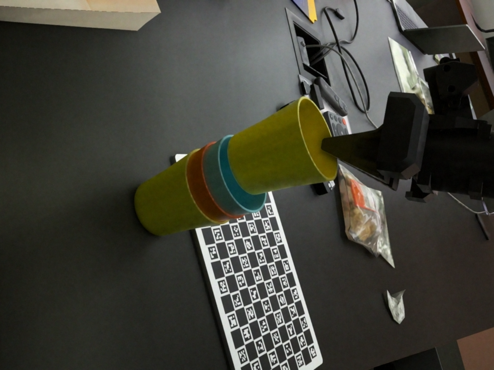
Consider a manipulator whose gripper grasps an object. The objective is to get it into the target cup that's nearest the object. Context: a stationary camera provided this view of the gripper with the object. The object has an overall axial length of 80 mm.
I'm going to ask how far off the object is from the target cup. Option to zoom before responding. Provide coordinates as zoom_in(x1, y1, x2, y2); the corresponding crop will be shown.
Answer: zoom_in(190, 90, 340, 240)
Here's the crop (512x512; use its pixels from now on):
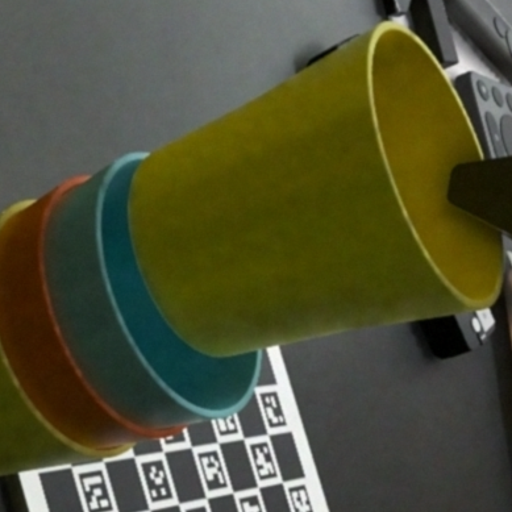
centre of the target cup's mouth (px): (183, 283)
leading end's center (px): (179, 258)
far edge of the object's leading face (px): (219, 242)
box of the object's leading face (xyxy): [123, 162, 232, 355]
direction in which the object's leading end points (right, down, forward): [-0.85, 0.29, 0.44]
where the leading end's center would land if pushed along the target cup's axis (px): (170, 262)

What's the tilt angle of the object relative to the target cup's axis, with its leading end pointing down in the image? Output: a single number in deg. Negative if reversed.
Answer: -2

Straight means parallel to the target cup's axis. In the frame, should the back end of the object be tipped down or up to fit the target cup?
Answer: up

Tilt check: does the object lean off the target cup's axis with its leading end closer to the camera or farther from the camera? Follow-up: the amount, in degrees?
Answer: 3 degrees closer

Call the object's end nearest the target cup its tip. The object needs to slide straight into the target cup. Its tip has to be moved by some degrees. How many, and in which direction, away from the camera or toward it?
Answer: 3 degrees, away from the camera.
